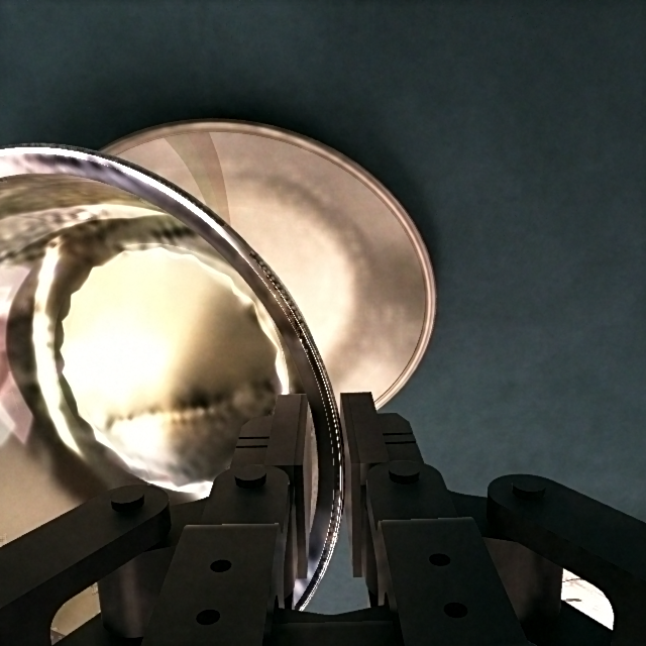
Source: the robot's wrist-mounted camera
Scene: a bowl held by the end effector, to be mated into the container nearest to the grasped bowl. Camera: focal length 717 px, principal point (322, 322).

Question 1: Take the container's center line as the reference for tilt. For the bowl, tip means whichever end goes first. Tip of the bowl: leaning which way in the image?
Right

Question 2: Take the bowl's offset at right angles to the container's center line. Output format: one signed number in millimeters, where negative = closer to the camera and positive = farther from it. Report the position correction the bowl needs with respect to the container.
8.4

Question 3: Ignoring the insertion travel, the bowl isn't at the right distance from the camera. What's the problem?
It's too close to the camera.

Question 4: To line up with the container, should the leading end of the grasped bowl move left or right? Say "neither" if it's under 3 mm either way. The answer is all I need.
right

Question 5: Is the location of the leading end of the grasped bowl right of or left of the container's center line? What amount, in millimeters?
left, 15.0 mm

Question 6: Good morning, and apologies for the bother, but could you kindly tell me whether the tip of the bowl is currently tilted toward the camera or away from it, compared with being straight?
Away
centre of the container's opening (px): (234, 312)
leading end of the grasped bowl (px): (168, 371)
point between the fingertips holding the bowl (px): (326, 448)
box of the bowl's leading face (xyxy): [49, 232, 300, 499]
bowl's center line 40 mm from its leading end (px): (80, 430)
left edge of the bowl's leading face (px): (50, 319)
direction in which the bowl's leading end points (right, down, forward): [0.31, -0.27, 0.91]
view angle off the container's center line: 38 deg
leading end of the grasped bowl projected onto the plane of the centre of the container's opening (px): (195, 281)
